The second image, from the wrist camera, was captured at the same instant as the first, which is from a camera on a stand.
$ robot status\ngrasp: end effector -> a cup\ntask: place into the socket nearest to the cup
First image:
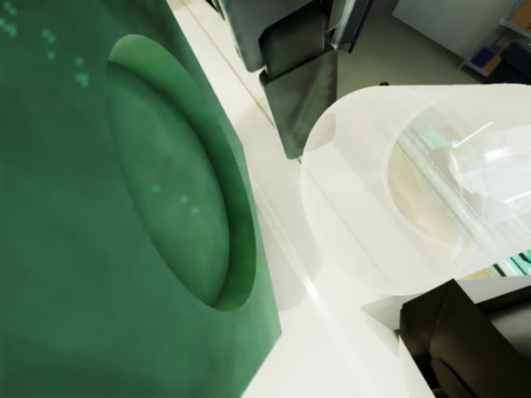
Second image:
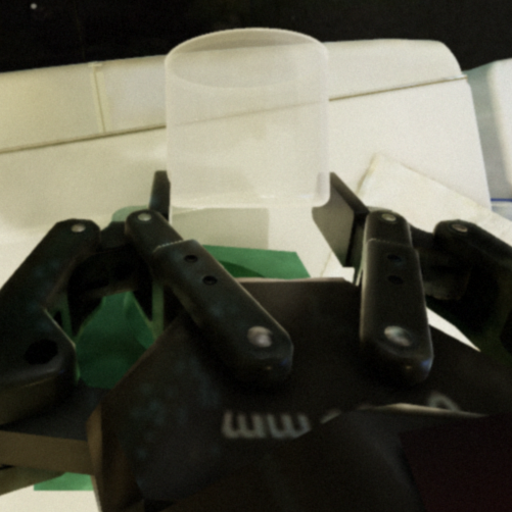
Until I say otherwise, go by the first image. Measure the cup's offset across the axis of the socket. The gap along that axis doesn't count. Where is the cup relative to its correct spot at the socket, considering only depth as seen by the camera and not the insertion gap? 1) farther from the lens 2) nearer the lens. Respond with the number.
1
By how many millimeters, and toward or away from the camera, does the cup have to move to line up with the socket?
10.0 mm toward the camera.
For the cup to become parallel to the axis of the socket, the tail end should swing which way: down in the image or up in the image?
up
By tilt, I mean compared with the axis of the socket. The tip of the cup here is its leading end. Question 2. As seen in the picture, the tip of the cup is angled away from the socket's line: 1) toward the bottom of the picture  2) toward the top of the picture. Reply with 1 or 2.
2
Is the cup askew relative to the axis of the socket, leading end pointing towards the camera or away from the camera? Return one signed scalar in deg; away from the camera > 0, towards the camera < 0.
-25
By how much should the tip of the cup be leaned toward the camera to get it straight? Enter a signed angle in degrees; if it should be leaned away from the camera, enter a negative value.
-25°
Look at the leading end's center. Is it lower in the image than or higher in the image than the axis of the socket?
lower
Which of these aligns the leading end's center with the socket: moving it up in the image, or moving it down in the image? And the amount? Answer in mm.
16.2 mm up
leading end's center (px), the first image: [344, 196]
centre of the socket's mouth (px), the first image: [217, 179]
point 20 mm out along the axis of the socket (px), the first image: [284, 158]
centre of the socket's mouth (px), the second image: [213, 306]
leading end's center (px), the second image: [246, 206]
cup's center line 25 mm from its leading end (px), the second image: [245, 143]
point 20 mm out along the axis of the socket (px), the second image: [221, 260]
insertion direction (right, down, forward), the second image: [-0.13, 0.94, 0.33]
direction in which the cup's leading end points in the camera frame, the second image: [0.00, 0.99, -0.10]
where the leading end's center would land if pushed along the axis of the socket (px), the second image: [232, 282]
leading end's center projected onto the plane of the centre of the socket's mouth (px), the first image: [242, 226]
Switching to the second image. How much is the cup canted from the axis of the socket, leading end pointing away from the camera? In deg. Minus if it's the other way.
-24
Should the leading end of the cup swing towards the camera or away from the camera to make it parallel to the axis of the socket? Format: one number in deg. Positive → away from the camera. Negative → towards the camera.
24
